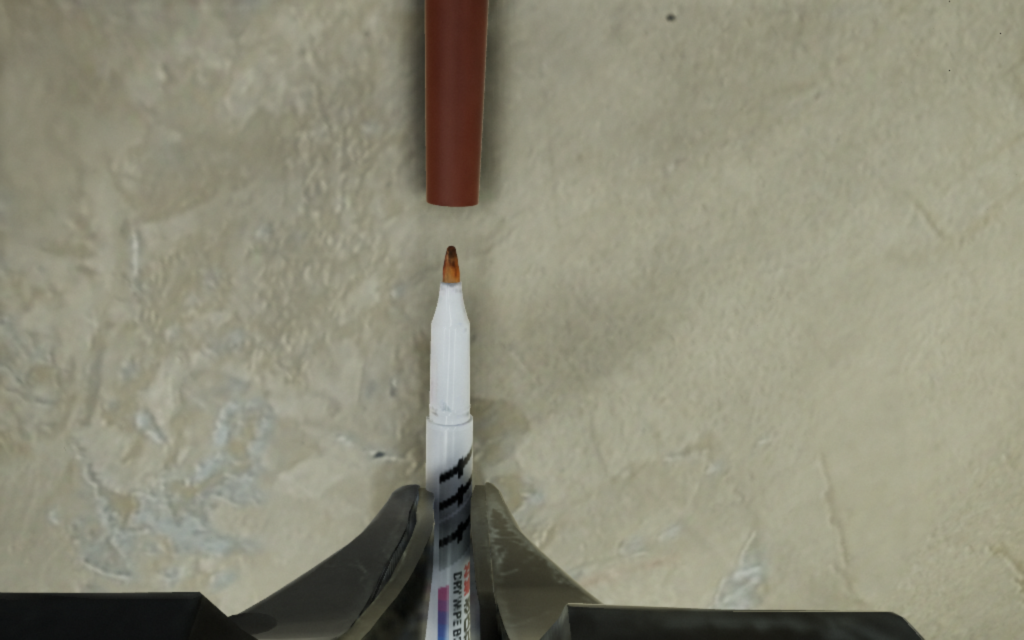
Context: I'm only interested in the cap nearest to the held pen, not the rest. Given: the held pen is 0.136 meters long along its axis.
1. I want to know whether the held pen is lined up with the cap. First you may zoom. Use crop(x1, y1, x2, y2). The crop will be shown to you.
crop(300, 160, 560, 420)
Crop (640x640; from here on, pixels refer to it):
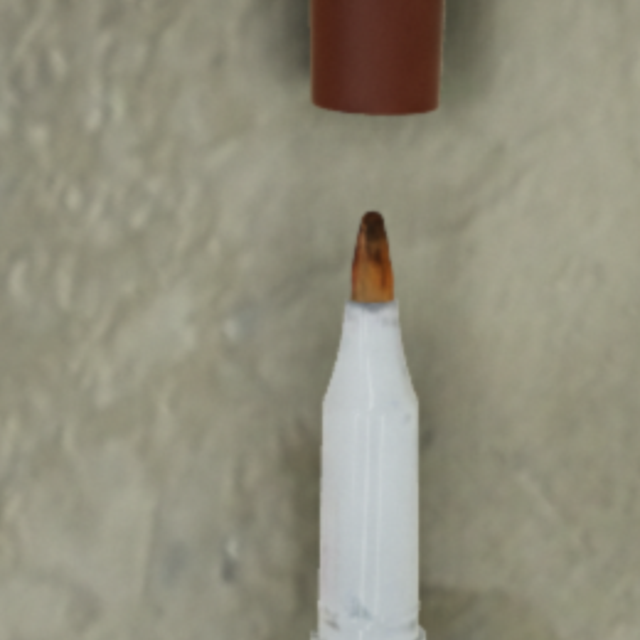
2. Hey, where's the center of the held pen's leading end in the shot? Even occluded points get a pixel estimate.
(372, 211)
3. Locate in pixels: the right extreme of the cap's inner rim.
(431, 106)
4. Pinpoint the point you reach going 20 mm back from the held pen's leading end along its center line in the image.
(370, 449)
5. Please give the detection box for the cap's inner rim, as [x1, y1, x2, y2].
[319, 95, 430, 114]
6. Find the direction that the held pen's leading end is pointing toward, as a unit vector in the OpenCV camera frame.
[0.03, -0.97, -0.22]
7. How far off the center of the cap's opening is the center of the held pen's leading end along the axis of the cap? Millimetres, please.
7 mm
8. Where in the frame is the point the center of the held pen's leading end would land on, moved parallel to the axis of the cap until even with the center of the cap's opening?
(374, 119)
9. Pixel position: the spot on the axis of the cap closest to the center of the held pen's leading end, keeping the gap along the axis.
(373, 192)
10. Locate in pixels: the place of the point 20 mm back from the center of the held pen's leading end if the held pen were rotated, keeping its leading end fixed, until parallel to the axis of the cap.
(367, 441)
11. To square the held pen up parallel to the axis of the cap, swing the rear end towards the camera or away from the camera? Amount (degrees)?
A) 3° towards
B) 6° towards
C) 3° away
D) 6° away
D
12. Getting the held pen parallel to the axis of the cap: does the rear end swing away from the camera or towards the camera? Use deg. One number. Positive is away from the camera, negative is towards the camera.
6
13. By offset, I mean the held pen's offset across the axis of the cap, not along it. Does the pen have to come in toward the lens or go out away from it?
out
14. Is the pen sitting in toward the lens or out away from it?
in
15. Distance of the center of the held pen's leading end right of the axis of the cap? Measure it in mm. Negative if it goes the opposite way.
0
